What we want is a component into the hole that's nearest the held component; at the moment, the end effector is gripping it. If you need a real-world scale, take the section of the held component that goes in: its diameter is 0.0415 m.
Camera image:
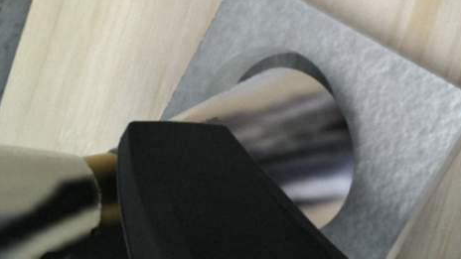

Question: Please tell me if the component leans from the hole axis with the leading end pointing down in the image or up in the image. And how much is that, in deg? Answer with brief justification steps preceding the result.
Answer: Leading end at [283, 150]
50 mm back along its center line: [105, 191]
If it were straight, that would be at [165, 163]
The difference has a component of 29.0 px down in the image
At about 5.87 px/mm, that's 29.0 / 5.87 = 4.9 mm
Its rear end leans asin(4.9 / 50) = 6° that way, so its leading end points up in the image
Answer: 6 degrees up
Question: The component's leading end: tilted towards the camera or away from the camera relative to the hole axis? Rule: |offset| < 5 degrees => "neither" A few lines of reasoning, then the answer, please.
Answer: If it were straight, the component would be seen about 23° from end-on
It's seen about 41° from end-on
Its rear end leans 41 - 23 = 18° away from the camera, so its leading end points towards the camera
Answer: towards
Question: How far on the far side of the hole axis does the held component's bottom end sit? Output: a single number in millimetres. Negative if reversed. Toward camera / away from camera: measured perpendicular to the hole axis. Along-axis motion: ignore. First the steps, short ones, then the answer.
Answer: Leading end at [283, 150], hole at [265, 121]
Gap along the axis ≈ 15.5 mm
Pushed straight in, it lands at [305, 148]
Its miss has a component of 39.0 px towards the camera
Scale that way ≈ 3.29 px/mm
Offset = 39.0 / 3.29 = 11.9 mm
Answer: -11.9
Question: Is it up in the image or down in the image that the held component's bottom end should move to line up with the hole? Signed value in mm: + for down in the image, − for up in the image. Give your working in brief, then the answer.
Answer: Leading end at [283, 150], hole at [265, 121]
Gap along the axis ≈ 15.5 mm
Pushed straight in, it lands at [305, 148]
Its miss has a component of 28.2 px down in the image
Scale that way ≈ 3.58 px/mm
Offset = 28.2 / 3.58 = 7.9 mm
Answer: -7.9
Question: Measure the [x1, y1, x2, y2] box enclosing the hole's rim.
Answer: [199, 46, 338, 198]
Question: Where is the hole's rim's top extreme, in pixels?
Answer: [263, 46]
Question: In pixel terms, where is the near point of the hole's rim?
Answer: [338, 118]
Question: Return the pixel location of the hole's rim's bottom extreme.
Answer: [268, 199]
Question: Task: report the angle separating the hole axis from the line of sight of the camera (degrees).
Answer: 25
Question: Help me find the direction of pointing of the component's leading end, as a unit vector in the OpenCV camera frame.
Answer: [0.61, -0.04, 0.79]
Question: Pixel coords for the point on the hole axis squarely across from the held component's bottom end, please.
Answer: [240, 121]
